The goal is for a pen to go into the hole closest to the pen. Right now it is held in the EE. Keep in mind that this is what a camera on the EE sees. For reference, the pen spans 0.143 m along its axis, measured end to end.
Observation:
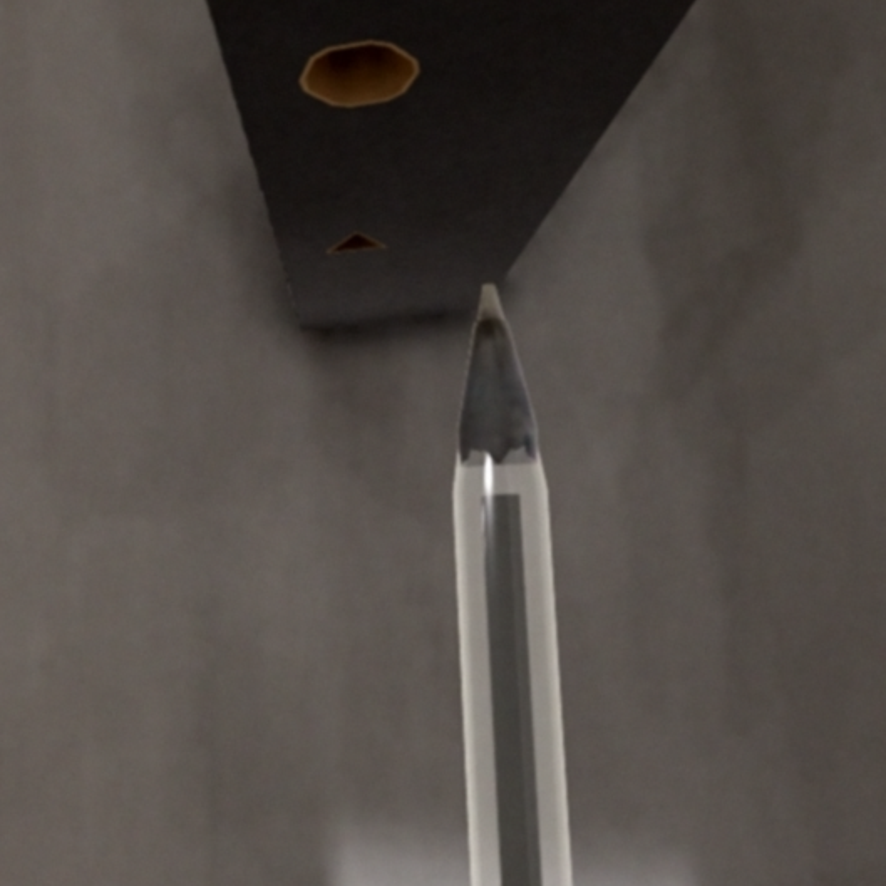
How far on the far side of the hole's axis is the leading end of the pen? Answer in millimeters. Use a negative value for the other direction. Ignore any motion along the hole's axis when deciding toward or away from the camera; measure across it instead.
2.7
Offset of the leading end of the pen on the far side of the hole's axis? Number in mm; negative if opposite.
2.7
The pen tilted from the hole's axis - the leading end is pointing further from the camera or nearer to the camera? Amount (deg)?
Nearer, 1 deg
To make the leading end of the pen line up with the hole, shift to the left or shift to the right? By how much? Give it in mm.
Left, 8.0 mm
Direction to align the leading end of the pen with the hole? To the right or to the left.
Left
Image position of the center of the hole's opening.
[360, 76]
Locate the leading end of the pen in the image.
[488, 285]
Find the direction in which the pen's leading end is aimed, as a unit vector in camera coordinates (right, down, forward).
[-0.05, -0.99, 0.13]
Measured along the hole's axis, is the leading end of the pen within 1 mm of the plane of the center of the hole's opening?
No
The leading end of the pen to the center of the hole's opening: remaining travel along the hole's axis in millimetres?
18.9 mm
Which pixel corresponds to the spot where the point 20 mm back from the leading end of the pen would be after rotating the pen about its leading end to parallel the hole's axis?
[528, 523]
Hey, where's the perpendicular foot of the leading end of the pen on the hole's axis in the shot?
[391, 291]
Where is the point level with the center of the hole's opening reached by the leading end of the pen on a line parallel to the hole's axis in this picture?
[454, 79]
